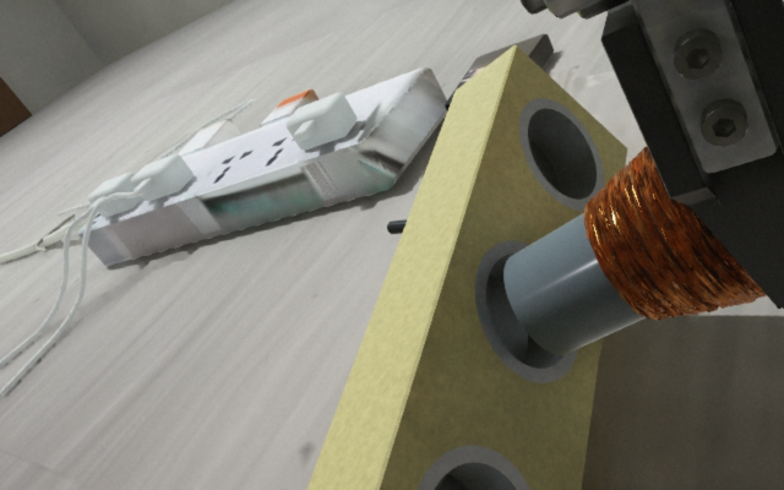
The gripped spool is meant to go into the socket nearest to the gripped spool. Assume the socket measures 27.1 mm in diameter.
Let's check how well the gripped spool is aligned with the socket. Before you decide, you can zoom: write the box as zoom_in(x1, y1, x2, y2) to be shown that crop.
zoom_in(400, 100, 760, 460)
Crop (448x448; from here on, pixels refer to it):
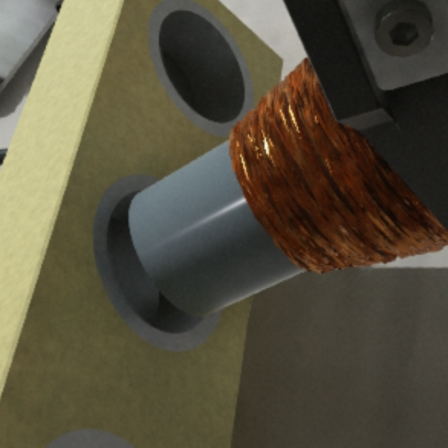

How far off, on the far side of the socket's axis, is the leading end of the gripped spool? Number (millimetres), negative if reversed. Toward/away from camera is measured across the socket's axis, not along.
-0.2

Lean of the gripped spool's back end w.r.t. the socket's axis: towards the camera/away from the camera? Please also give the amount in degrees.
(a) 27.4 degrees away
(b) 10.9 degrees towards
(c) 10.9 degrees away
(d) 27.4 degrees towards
c

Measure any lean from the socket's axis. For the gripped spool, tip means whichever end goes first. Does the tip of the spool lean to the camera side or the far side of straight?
It leans to the camera side, by 10.9°.

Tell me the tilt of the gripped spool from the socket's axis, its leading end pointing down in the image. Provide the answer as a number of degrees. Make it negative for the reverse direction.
6.7

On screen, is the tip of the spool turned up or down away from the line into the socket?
down

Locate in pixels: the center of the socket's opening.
(161,260)

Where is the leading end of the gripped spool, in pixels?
(174,252)

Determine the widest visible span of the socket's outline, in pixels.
149 px

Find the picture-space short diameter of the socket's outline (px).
96 px

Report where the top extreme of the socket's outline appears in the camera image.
(134,191)

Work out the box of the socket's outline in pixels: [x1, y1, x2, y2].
[106, 190, 212, 333]

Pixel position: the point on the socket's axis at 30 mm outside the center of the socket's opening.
(301,210)

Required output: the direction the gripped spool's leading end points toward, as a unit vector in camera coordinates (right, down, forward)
[-0.66, 0.46, 0.59]

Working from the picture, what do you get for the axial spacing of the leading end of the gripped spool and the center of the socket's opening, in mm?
3.7 mm

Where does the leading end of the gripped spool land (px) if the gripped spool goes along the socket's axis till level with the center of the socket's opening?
(159,257)

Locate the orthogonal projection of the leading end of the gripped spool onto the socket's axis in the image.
(176,254)

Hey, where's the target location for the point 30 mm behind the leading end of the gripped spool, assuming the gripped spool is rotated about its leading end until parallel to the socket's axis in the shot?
(319,199)
